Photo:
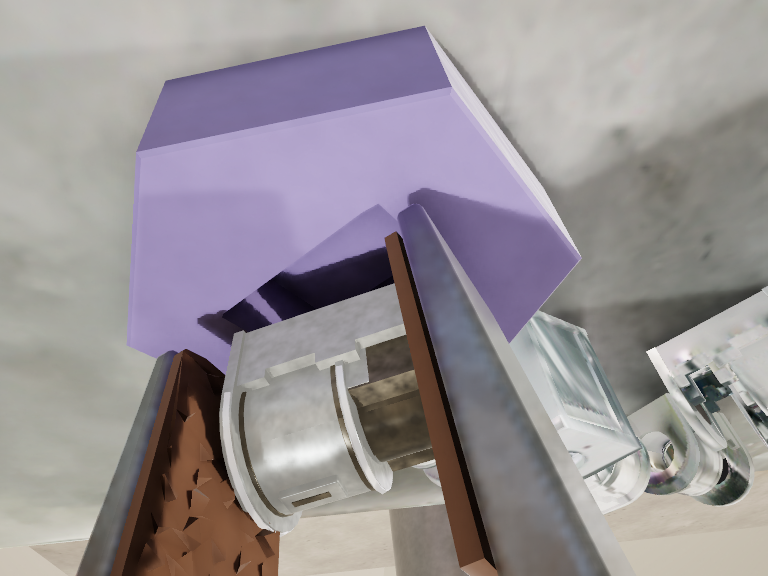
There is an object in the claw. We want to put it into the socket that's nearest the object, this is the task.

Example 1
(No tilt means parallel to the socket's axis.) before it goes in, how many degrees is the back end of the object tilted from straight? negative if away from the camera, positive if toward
+10.9°

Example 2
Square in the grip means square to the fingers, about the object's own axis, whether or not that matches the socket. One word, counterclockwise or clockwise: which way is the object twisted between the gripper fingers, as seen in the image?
clockwise

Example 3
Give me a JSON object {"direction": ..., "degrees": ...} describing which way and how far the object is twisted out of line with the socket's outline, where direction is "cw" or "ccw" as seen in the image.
{"direction": "cw", "degrees": 21.9}

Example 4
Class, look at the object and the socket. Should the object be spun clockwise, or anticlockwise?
anticlockwise

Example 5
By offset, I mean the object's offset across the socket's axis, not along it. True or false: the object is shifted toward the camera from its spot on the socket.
False

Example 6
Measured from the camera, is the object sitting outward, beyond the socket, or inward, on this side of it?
Outward
